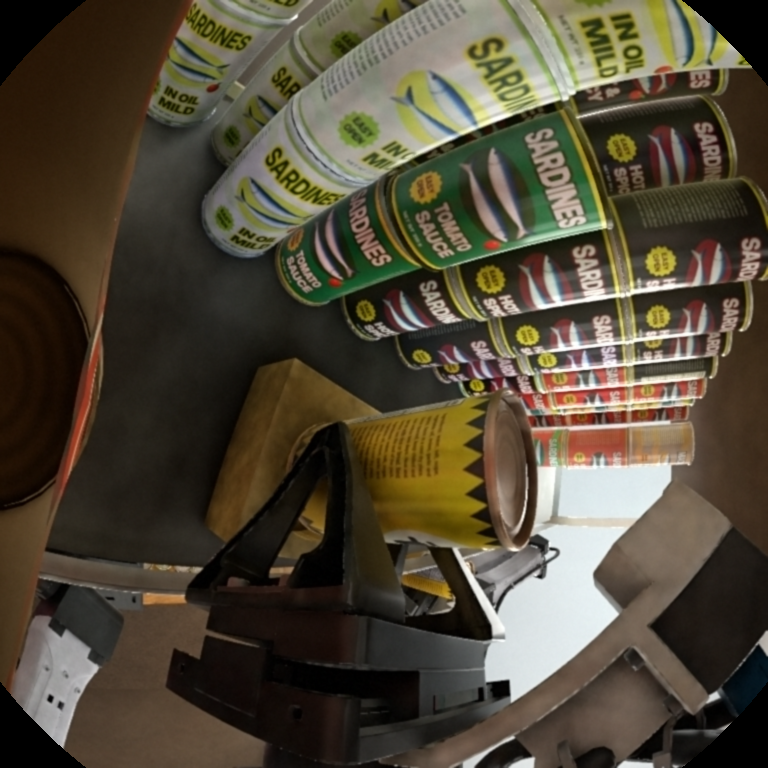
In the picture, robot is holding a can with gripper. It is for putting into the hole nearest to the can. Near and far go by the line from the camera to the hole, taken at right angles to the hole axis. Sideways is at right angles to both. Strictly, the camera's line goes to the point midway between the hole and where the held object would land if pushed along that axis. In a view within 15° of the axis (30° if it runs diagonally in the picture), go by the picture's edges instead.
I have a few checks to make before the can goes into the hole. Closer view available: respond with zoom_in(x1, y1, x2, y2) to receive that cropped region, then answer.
zoom_in(210, 260, 600, 650)
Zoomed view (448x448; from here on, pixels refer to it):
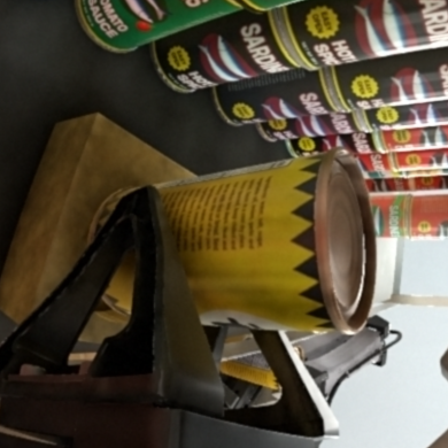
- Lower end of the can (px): (139, 251)
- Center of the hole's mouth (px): (130, 262)
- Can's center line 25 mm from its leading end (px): (186, 251)
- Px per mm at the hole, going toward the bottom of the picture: 2.3
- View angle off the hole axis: 40 deg
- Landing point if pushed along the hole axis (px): (125, 249)
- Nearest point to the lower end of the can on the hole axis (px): (144, 265)
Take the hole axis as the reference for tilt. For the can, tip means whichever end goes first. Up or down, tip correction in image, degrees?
Up 8°
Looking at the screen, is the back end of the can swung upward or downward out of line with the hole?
upward
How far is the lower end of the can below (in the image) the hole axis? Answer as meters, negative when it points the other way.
-0.0051
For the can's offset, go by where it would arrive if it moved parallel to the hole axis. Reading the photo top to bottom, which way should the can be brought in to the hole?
Toward the bottom
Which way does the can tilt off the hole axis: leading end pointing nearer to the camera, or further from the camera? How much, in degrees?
1 deg nearer
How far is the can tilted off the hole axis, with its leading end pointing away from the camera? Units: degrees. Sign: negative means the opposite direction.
-1
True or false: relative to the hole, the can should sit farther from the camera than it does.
True
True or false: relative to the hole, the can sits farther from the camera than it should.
False
